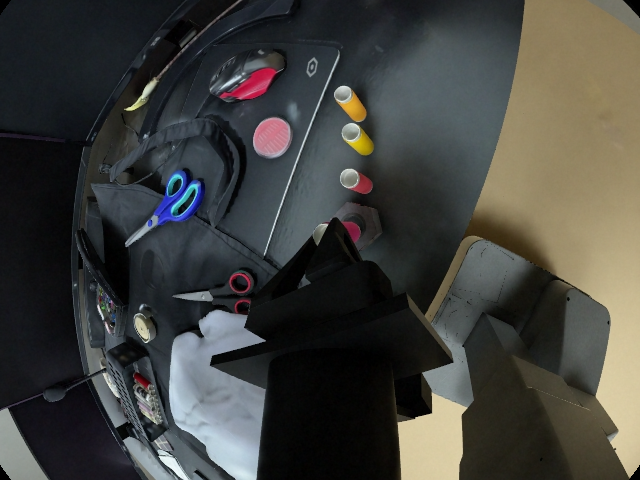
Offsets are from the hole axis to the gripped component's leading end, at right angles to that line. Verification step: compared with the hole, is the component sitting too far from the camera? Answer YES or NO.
NO
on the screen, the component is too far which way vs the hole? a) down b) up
a
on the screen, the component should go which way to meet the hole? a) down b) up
b
